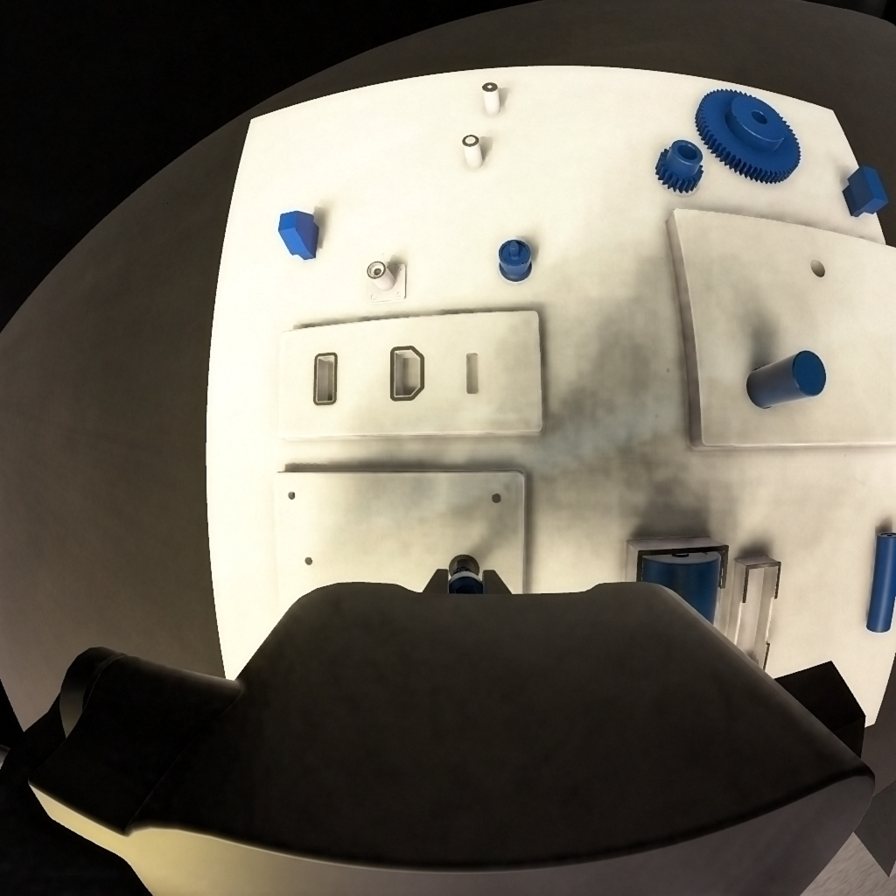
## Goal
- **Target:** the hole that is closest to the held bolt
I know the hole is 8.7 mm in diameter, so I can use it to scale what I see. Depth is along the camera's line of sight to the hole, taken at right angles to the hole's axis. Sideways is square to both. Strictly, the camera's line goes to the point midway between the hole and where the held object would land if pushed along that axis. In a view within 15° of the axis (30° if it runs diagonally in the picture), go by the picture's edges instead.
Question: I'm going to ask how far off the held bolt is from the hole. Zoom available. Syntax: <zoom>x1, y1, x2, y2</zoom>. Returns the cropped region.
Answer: <zoom>400, 540, 500, 640</zoom>
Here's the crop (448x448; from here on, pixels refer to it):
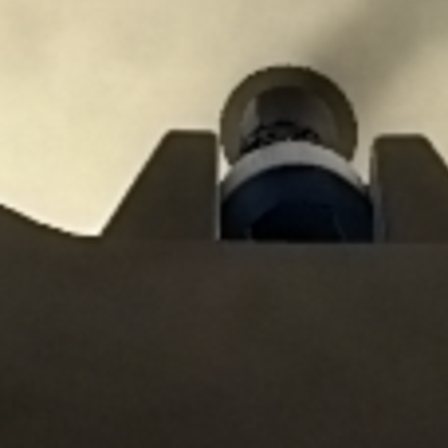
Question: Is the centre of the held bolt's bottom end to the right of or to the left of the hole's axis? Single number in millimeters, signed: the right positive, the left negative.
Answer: 0.9
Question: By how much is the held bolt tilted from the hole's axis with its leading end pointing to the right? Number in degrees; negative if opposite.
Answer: -8
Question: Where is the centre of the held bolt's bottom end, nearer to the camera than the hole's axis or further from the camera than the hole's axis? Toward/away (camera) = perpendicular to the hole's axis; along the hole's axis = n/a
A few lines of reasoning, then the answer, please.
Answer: Leading end at (282, 162), hole at (287, 132)
Gap along the axis ≈ 4.7 mm
Pushed straight in, it lands at (289, 149)
Its miss has a component of 14.0 px further from the camera
Scale that way ≈ 10.58 px/mm
Offset = 14.0 / 10.58 = 1.3 mm
Answer: further
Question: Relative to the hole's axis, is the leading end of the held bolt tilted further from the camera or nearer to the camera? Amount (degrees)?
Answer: 7 deg further
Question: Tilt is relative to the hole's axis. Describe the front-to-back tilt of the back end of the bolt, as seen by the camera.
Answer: Leaning toward the camera
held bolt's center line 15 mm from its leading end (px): (289, 202)
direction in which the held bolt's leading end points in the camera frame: [0.00, 0.07, 1.00]
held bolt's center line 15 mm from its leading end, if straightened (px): (256, 210)
